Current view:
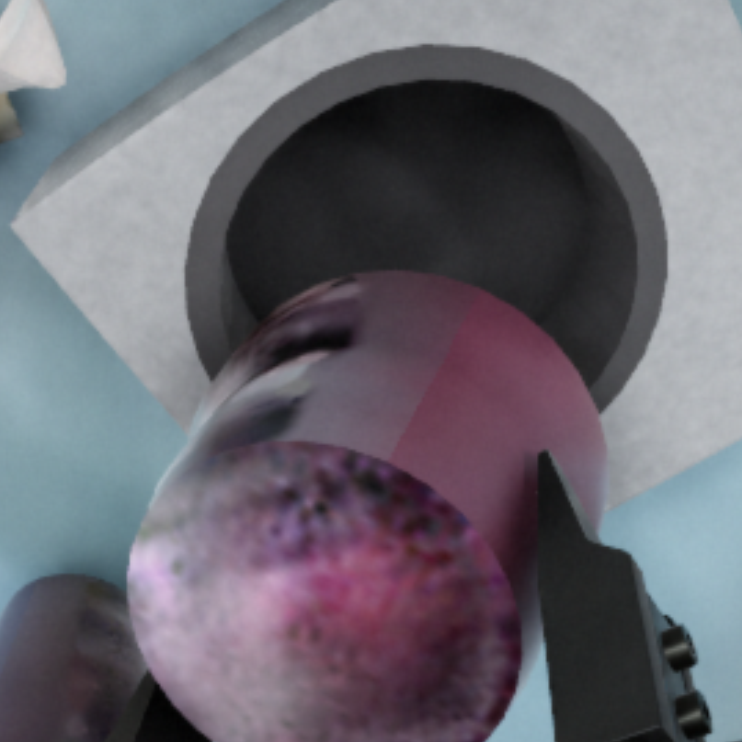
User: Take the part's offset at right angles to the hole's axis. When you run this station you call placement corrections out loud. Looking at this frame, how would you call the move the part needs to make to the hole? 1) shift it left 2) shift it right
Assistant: 2

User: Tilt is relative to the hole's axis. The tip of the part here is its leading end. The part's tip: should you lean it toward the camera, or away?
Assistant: toward

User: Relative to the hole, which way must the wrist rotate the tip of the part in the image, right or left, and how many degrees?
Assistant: Left, 16 degrees

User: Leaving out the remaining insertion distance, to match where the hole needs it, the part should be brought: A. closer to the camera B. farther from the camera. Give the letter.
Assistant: A

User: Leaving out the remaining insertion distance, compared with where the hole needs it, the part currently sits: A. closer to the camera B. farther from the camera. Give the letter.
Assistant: B
